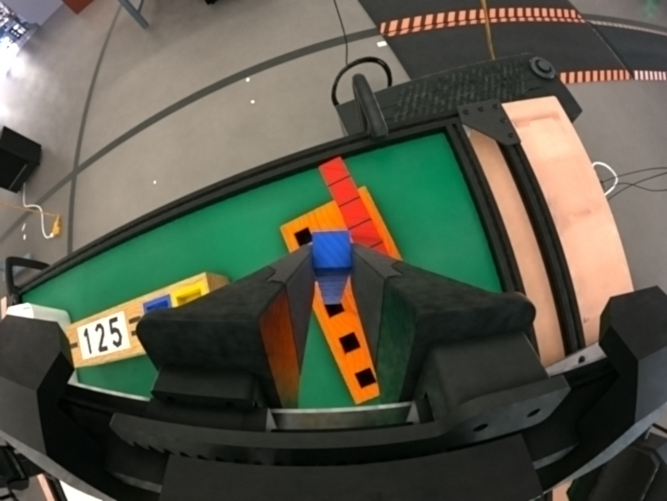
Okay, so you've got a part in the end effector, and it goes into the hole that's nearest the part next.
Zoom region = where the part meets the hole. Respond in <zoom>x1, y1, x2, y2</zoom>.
<zoom>280, 240, 380, 340</zoom>
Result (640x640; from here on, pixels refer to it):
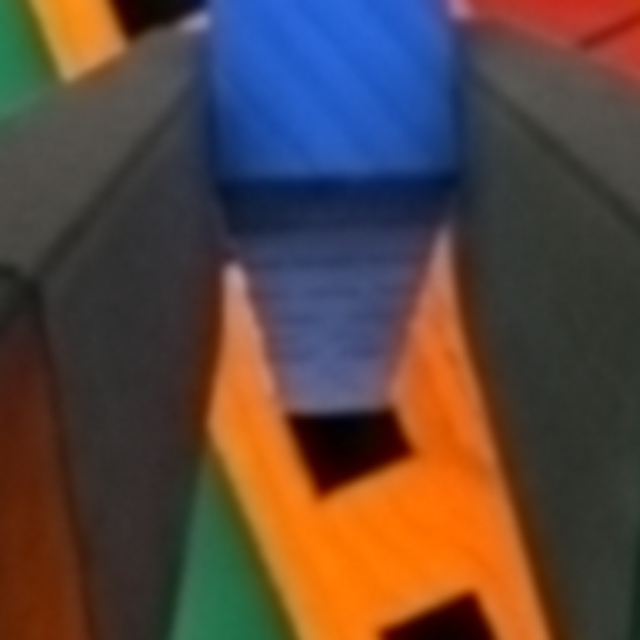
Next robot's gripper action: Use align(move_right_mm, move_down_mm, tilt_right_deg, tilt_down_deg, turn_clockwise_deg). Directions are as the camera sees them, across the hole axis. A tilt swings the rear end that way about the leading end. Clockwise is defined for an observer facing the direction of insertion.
align(-3.9, 9.5, -10, 5, -21)
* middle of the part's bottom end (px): [330, 355]
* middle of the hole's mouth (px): [344, 428]
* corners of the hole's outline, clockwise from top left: [270, 398], [373, 352], [420, 457], [315, 503]
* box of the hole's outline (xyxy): [270, 352, 420, 503]
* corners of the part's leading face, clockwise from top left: [272, 302], [383, 297], [388, 407], [277, 413]
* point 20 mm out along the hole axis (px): [318, 429]
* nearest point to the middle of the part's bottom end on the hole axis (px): [300, 430]
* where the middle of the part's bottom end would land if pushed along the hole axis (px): [371, 361]
